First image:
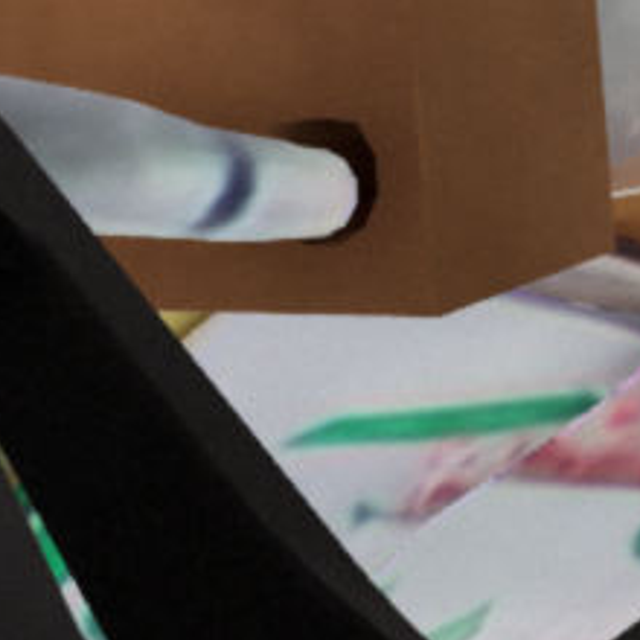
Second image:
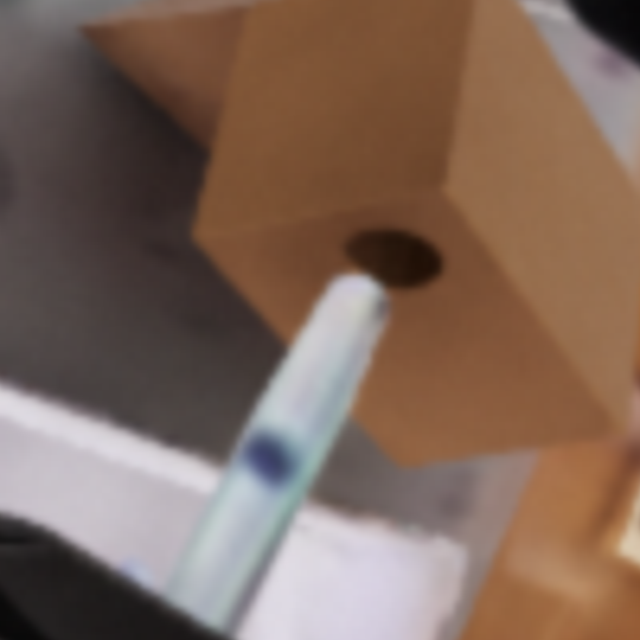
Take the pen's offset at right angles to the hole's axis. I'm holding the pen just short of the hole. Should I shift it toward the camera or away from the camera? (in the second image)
I should shift it away from the camera.
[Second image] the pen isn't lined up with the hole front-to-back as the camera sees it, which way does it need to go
back, away from the camera
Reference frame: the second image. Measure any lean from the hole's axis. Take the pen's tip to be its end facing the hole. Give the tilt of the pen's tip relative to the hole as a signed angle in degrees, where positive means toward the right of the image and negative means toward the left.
+13°
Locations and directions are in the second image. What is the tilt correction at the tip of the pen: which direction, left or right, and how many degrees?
Left, 13°
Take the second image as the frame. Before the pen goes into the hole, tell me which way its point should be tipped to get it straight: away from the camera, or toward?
Toward
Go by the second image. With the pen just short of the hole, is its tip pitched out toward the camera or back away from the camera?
Back away from the camera
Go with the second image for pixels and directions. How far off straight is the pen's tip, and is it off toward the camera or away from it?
3°, away from the camera
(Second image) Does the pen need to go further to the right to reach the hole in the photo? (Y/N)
Y
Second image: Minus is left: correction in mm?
2 mm
